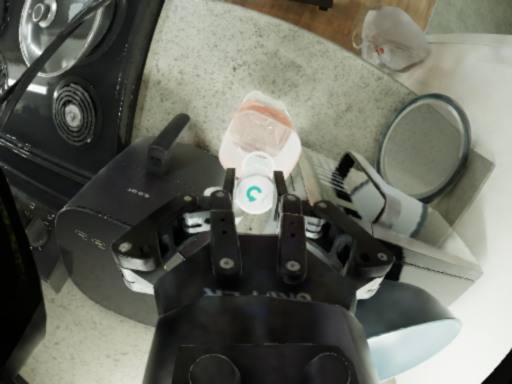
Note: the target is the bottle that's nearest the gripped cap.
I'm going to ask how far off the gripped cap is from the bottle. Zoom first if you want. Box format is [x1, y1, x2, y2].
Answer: [200, 150, 300, 250]
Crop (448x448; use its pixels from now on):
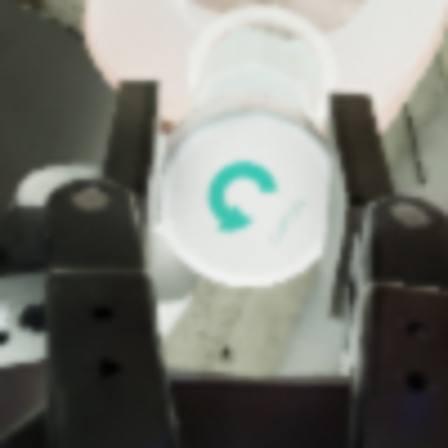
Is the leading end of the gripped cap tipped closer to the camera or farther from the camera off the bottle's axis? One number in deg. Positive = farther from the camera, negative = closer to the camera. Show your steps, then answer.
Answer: If it were straight, the gripped cap would be seen about 30° from end-on
It's seen about 11° from end-on
Its back end leans 30 - 11 = 19° closer to the camera, so its leading end points farther from the camera
Answer: 19
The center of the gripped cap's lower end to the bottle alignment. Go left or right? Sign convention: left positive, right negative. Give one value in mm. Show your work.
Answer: Leading end at (246, 173), bottle at (252, 119)
Gap along the axis ≈ 20.2 mm
Pushed straight on, it lands at (250, 122)
Its miss has a component of 1.5 px left
Scale that way ≈ 5.07 px/mm
Offset = 1.5 / 5.07 = 0.3 mm
Answer: -0.3
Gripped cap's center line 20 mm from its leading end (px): (250, 197)
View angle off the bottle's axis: 27°
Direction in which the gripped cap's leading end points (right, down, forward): [-0.04, -0.20, 0.98]
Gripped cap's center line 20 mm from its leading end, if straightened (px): (240, 234)
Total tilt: 20°
